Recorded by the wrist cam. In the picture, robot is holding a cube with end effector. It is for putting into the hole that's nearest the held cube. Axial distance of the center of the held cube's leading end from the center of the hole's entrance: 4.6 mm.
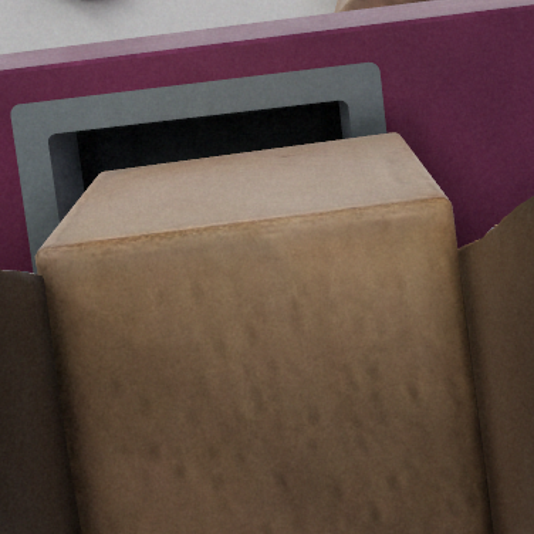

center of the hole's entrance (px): (213, 263)
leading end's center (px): (267, 296)
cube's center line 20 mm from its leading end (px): (267, 371)
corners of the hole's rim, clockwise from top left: (47, 134), (347, 99), (380, 391), (87, 418)
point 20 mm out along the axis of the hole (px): (203, 324)
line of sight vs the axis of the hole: 16°
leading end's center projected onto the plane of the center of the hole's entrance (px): (267, 283)

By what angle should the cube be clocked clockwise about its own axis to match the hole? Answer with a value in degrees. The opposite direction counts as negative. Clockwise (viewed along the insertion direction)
1

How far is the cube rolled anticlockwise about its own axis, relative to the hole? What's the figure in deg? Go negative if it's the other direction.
1

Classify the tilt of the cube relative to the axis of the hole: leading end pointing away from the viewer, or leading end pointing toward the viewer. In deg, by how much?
1° toward

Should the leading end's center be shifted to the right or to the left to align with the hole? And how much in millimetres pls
5.8 mm left

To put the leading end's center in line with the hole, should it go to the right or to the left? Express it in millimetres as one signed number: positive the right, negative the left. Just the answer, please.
-5.8

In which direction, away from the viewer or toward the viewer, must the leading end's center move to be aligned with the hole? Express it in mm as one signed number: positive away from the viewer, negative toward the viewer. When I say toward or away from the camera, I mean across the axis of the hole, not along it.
-1.8

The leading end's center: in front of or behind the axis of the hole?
behind

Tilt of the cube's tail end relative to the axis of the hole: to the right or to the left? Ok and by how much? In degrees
0°

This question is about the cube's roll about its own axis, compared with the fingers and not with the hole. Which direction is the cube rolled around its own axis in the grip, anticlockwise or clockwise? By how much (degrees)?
1° anticlockwise
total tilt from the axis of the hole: 1°
